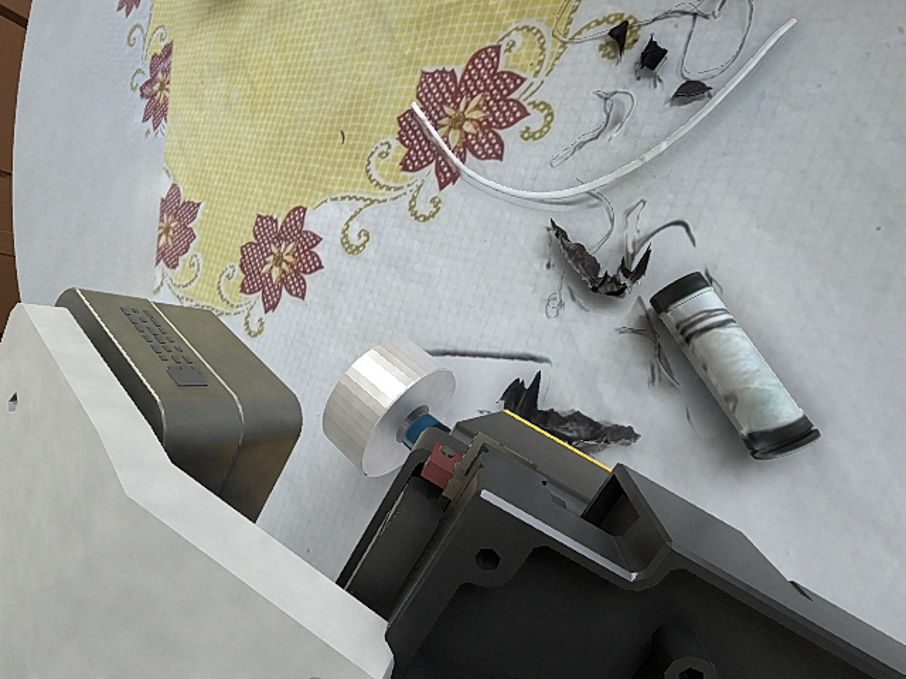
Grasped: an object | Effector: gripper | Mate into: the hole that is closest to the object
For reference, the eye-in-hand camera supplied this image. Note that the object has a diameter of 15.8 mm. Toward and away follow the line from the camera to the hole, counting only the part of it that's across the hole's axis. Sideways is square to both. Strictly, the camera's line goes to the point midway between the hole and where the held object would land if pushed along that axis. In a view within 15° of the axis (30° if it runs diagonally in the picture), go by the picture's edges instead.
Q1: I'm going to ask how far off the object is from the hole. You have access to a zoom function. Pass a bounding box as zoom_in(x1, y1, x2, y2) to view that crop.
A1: zoom_in(350, 350, 500, 500)
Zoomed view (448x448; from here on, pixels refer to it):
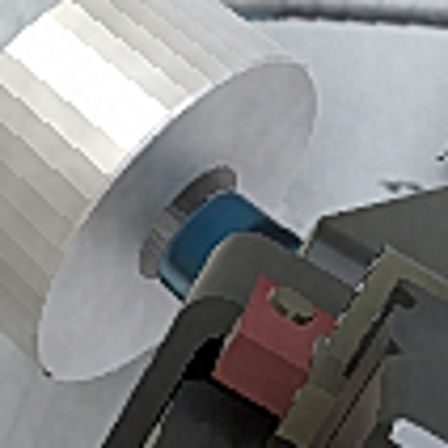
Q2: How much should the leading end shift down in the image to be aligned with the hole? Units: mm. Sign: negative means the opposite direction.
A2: -0.4
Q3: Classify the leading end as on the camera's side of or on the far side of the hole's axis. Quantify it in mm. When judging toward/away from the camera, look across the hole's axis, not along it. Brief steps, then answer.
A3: Leading end at (199, 236), hole at (188, 222)
Gap along the axis ≈ 0.9 mm
Pushed straight in, it lands at (194, 232)
Its miss has a component of 10.2 px away from the camera
Scale that way ≈ 2.98 px/mm
Offset = 10.2 / 2.98 = 3.4 mm
Final answer: far side, 3.4 mm
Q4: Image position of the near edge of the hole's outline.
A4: (168, 204)
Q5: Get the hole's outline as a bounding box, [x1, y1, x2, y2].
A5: [138, 166, 236, 279]
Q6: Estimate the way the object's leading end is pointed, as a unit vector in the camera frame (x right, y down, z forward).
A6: [-0.74, -0.52, 0.43]
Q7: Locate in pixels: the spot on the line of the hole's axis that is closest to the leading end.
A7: (194, 227)
